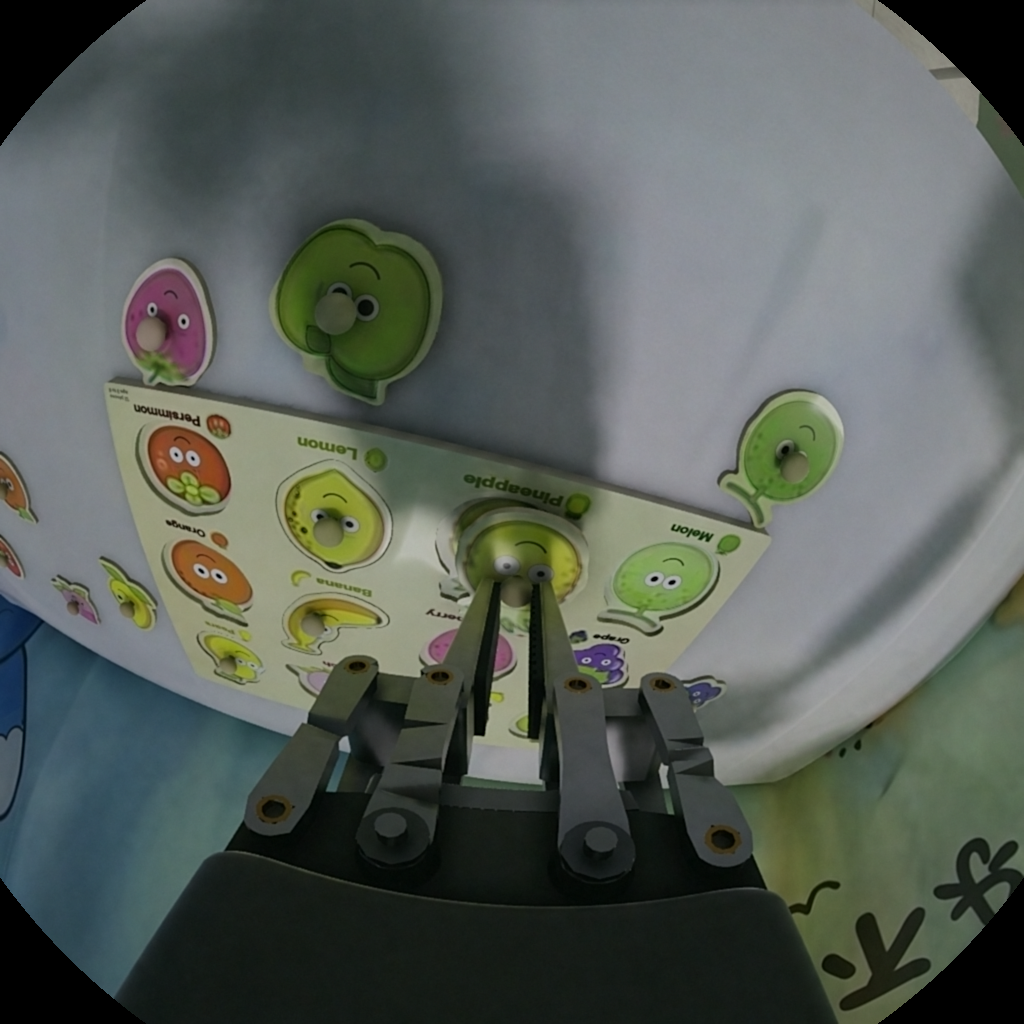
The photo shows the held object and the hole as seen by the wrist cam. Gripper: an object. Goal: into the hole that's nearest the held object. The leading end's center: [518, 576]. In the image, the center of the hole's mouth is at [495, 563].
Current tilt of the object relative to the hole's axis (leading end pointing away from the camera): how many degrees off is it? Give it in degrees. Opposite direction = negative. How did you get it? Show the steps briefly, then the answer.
Leading end at [518, 576]
10 mm back along its center line: [517, 594]
If it were straight, that would be at [518, 595]
The difference has a component of 0.8 px toward the camera
At about 1.84 px/mm, that's 0.8 / 1.84 = 0.4 mm
Its rear end leans asin(0.4 / 10) = 2° that way, so its leading end points away from the camera
Answer: 2

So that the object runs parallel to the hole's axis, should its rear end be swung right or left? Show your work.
Leading end at [518, 576]
10 mm back along its center line: [517, 594]
If it were straight, that would be at [518, 595]
The difference has a component of 1.7 px left
At about 2.73 px/mm, that's 1.7 / 2.73 = 0.6 mm
Its rear end leans asin(0.6 / 10) = 3° that way, so its leading end points right
Answer: right

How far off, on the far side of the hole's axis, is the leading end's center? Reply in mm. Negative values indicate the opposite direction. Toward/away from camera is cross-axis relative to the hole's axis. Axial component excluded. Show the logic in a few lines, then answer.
Leading end at [518, 576], hole at [495, 563]
Gap along the axis ≈ 9.8 mm
Pushed straight in, it lands at [518, 559]
Its miss has a component of 3.9 px toward the camera
Scale that way ≈ 1.82 px/mm
Offset = 3.9 / 1.82 = 2.1 mm
Answer: -2.1
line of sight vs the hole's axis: 43°
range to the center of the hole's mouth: 17.5 cm
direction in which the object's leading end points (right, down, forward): [0.06, -0.55, 0.83]
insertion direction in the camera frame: [0.00, -0.59, 0.81]
